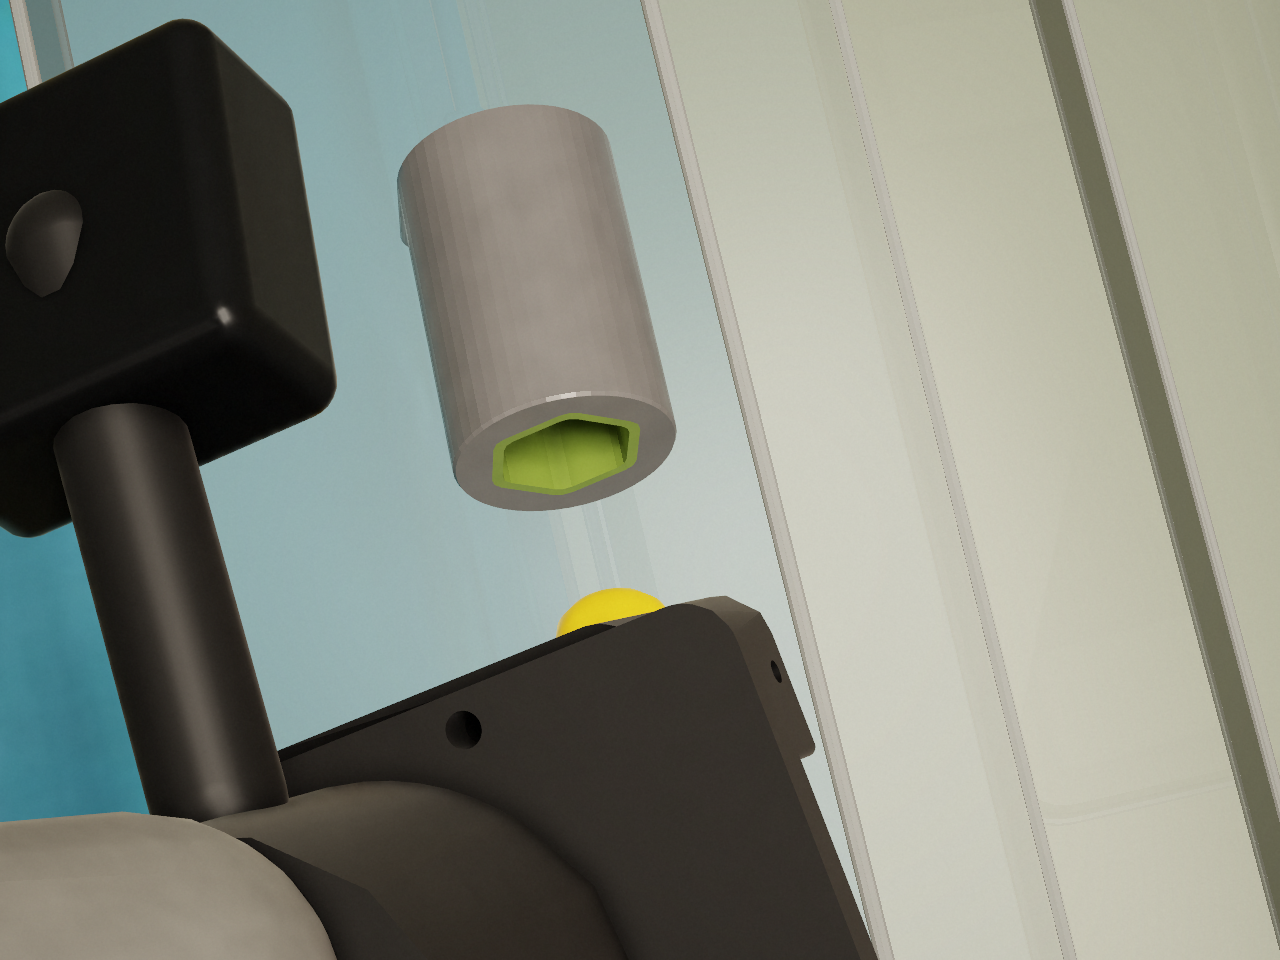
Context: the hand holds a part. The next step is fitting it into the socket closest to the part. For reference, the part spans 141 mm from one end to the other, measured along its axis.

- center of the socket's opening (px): (565, 454)
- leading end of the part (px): (608, 603)
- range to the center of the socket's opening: 49.4 cm
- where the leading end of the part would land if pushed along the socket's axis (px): (574, 448)
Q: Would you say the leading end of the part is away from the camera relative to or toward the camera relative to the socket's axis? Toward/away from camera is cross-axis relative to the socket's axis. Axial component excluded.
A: toward
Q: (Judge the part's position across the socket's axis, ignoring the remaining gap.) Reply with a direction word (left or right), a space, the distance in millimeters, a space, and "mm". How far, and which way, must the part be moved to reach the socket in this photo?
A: left 1 mm
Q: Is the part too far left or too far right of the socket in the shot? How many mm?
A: Right, 1 mm
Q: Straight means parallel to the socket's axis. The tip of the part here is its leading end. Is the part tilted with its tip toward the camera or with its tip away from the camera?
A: It's tilted 3° with its tip away from the camera.
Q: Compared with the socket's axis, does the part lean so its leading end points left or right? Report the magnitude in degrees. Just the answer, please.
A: 1 deg right
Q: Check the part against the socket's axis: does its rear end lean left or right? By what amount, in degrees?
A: 1 deg left
